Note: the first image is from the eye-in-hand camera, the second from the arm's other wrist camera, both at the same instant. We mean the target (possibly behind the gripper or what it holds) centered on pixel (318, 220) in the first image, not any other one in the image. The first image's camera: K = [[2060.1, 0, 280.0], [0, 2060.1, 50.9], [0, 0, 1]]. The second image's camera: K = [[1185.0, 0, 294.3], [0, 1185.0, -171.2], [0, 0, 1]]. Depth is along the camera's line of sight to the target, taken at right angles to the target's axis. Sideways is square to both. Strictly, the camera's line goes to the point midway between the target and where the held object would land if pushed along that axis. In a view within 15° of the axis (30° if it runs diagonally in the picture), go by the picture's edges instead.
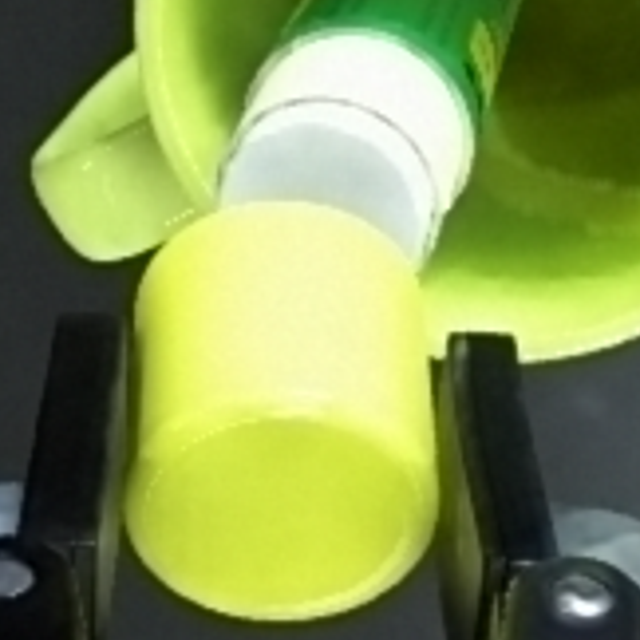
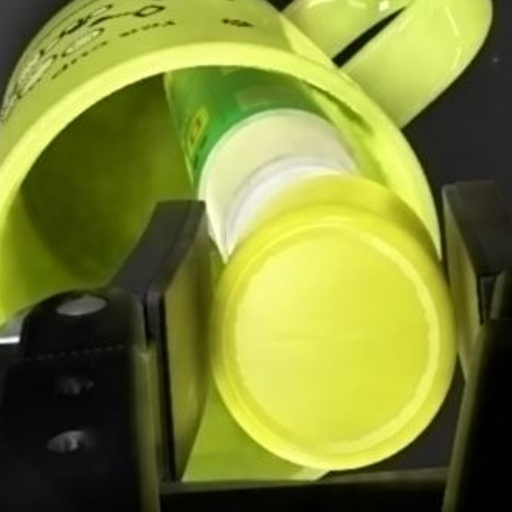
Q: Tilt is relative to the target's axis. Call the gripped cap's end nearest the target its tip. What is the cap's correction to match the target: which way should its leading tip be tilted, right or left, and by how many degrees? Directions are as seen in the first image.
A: Right, 16 degrees
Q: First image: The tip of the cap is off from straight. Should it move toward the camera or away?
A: away
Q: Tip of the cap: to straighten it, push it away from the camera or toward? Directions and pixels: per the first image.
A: Away
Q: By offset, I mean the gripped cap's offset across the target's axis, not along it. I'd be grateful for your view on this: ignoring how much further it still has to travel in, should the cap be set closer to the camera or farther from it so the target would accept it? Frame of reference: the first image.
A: closer
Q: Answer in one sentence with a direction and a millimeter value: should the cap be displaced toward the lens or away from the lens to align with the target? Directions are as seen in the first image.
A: It should be displaced 2 mm toward the lens.
